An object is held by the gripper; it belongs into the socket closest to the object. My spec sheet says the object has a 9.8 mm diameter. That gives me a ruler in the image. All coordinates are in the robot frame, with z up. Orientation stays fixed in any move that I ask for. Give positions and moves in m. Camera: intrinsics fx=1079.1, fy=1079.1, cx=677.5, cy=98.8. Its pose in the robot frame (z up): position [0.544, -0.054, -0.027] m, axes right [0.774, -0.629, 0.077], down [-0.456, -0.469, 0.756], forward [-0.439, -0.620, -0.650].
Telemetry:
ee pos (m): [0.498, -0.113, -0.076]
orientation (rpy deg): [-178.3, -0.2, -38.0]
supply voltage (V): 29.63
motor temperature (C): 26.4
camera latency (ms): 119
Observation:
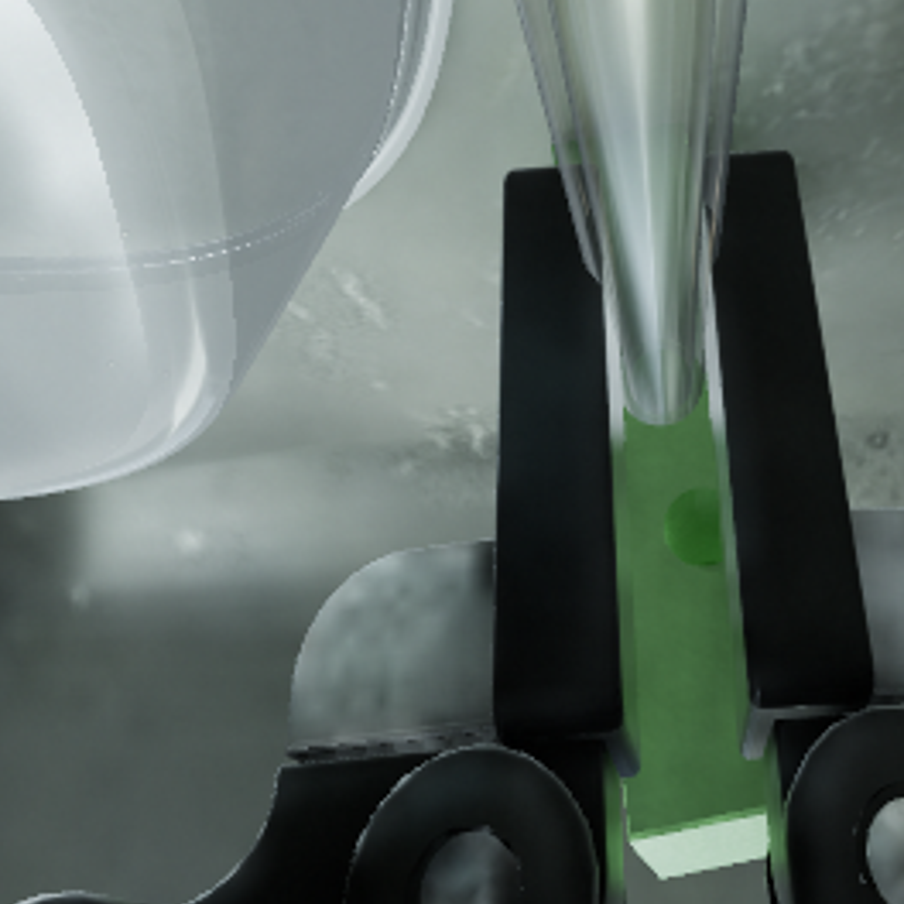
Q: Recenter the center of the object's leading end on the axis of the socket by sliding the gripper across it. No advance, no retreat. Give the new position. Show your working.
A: Now at [0.498, -0.113, -0.076]
Move by [0.002, -0.001, 0.005]
x: 0.498 + 0.002 = 0.500
y: -0.113 - 0.001 = -0.114
z: -0.076 + 0.005 = -0.071
Final answer: [0.500, -0.114, -0.071]
